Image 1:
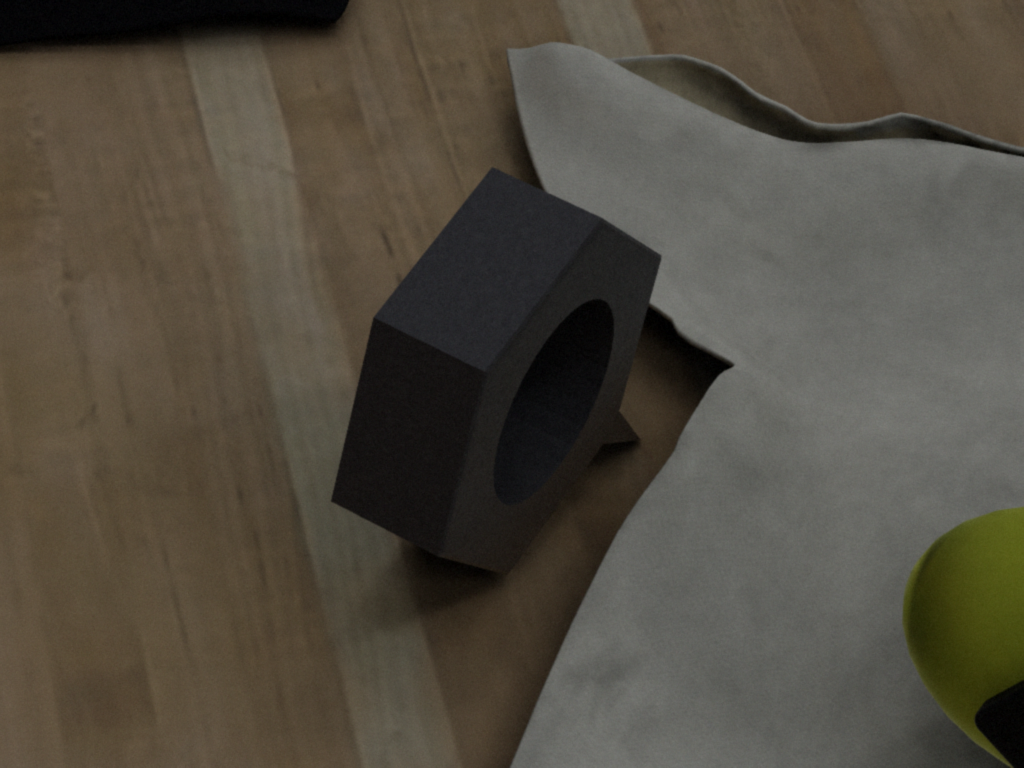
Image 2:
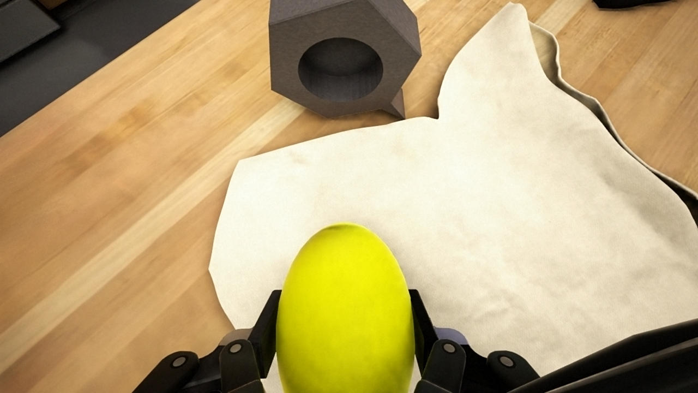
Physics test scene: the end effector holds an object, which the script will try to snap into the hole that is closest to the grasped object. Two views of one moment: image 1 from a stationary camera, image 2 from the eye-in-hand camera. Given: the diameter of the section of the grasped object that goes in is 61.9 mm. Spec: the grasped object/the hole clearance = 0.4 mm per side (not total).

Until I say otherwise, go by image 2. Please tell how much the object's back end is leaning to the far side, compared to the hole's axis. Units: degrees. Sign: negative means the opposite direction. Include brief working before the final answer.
If it were straight, the object would be seen about 79° from end-on
It's seen about 74° from end-on
Its back end leans 79 - 74 = 5° to the near side, so its leading end points to the far side
Answer: -5

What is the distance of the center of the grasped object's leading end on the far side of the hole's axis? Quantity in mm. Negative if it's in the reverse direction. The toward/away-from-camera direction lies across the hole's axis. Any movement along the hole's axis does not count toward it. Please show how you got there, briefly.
Image 2: leading end at [343, 223], hole at [340, 74]
Image 1: leading end at [912, 577], hole at [554, 402]
Let g be the gap along the axis, d the offset away from image 2's camera, and s the offset to the right in image 2
s ≈ 0.0 mm
In image 2 it looks 82.9 mm out along the axis: 0.74 g + 0.67 d = 82.9
In image 1 it looks 0.1 mm across the axis (down is positive): 0.71 d - 0.7 s = 0.1
Solving: g = 111.9 mm, d = 0.1 mm
Answer: 0.1
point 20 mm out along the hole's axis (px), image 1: [616, 432]
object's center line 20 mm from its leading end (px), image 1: [980, 605]
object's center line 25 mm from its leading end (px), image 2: [344, 265]
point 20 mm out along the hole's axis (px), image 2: [341, 97]
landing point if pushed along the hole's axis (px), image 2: [340, 74]
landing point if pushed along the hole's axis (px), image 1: [554, 402]
